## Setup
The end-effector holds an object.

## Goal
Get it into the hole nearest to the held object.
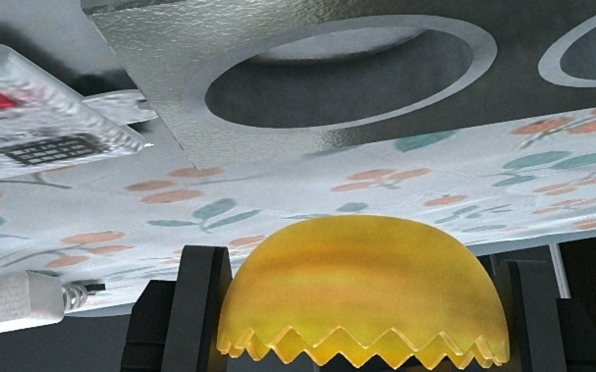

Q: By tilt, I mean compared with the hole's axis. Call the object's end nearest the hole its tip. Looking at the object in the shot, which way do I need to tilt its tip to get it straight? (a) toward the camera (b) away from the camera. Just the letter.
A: a

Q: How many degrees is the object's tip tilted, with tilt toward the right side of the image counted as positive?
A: 11.3°

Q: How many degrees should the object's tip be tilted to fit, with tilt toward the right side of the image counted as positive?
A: -11.3°

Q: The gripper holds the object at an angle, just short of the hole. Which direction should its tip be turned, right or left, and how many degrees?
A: Left, 11.3 degrees

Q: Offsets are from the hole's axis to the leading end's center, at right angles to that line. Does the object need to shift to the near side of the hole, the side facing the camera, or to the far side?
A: near
